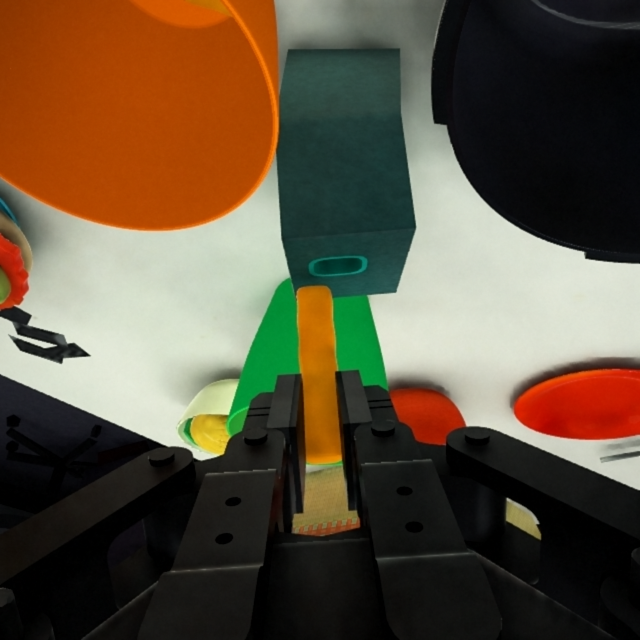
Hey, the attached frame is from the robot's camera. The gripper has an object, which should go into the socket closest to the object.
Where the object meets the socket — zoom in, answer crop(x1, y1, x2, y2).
crop(170, 180, 400, 410)
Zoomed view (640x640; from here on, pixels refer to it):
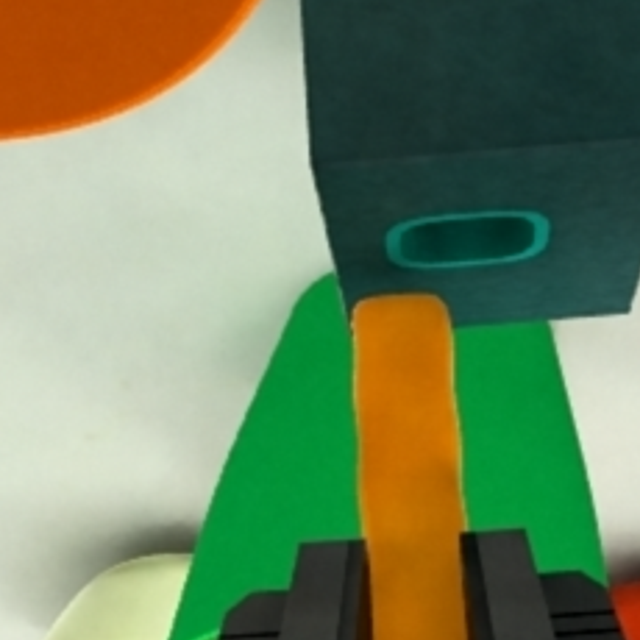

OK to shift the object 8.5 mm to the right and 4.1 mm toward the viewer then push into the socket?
No. Tilt the object's back end 13° away from the viewer, pivoting on its leading end. Then make that move, and slide it straight in.
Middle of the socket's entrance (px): (467, 240)
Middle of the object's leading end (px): (399, 310)
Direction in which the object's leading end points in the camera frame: [-0.06, -0.88, 0.48]

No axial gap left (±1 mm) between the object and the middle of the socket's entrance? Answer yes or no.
No
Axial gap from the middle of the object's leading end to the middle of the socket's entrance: 6.3 mm
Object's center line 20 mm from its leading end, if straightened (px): (412, 477)
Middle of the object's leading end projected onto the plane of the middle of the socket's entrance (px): (395, 259)
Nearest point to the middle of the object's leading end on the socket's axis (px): (472, 292)
